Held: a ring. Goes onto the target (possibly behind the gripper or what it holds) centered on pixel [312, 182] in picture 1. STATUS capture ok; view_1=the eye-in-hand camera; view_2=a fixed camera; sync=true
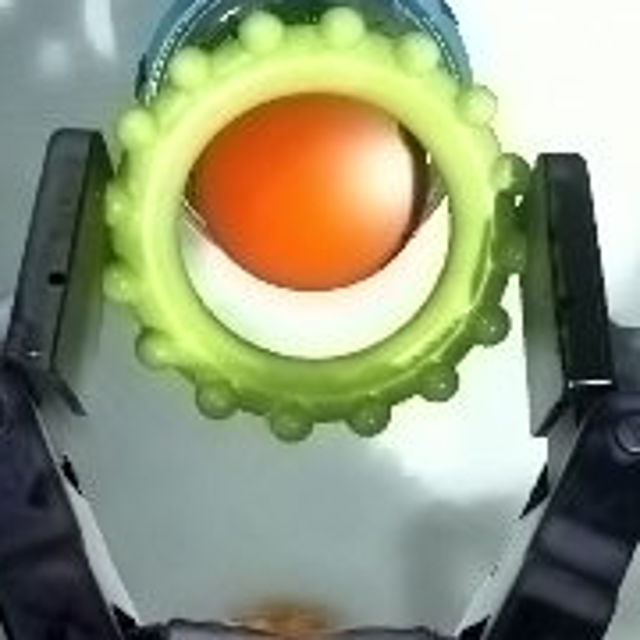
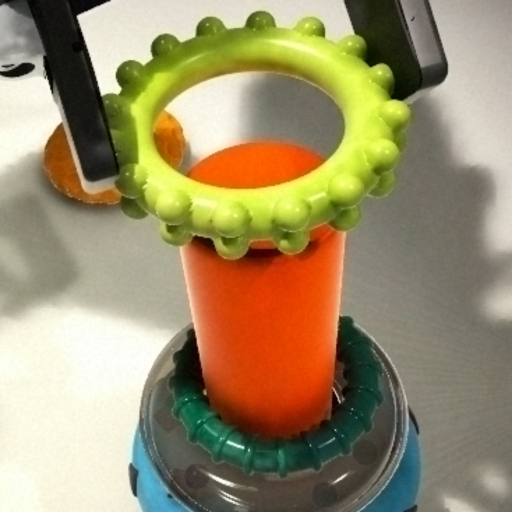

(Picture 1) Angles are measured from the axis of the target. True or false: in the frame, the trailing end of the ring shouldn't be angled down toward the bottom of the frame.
False

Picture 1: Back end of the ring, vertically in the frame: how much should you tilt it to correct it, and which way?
4.6°, down

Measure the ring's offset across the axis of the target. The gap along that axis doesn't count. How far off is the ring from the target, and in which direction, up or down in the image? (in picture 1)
4.8 mm down
